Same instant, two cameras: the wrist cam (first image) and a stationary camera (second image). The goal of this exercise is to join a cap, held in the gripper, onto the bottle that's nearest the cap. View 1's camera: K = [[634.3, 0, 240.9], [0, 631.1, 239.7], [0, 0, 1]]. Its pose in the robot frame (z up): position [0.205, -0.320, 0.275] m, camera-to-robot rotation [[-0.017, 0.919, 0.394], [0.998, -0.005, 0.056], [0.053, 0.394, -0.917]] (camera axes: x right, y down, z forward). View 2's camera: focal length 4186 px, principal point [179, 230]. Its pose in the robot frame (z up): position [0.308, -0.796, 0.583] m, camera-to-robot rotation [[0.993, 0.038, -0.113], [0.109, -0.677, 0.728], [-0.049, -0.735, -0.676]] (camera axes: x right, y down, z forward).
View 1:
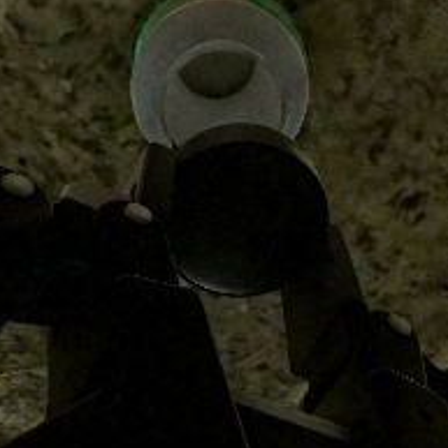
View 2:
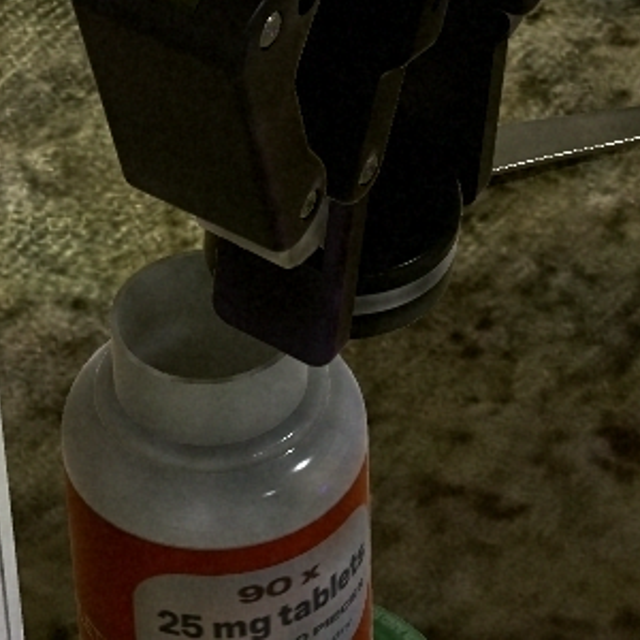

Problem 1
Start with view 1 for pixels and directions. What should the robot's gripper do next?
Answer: Swing the cap's tail end 6° toward the camera, pivoting on its leading end. Move the cap 20 mm toward the camera. Then slide it straight on.

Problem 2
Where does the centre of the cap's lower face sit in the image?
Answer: [239, 200]

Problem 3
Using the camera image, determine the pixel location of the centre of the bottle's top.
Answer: [223, 111]

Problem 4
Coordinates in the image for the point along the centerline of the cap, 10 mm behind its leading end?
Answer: [241, 219]

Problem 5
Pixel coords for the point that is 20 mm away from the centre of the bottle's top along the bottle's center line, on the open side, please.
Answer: [225, 130]

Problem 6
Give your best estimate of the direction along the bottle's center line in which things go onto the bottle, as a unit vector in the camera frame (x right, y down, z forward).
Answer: [-0.05, -0.39, 0.92]

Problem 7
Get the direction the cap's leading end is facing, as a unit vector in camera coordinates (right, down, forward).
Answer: [-0.04, -0.50, 0.87]

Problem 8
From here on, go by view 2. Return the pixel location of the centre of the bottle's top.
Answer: [207, 315]

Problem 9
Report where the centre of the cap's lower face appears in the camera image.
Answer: [328, 253]

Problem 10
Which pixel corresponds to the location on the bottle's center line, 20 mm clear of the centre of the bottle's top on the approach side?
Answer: [201, 223]

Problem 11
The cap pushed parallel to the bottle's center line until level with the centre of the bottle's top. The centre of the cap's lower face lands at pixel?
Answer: [330, 303]

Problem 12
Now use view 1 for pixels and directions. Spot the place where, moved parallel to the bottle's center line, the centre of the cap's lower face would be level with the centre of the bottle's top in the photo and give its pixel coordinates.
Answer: [237, 185]

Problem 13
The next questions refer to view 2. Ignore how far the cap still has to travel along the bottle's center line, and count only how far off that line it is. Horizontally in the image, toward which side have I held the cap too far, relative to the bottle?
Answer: The right.

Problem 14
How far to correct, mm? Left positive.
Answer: 20 mm
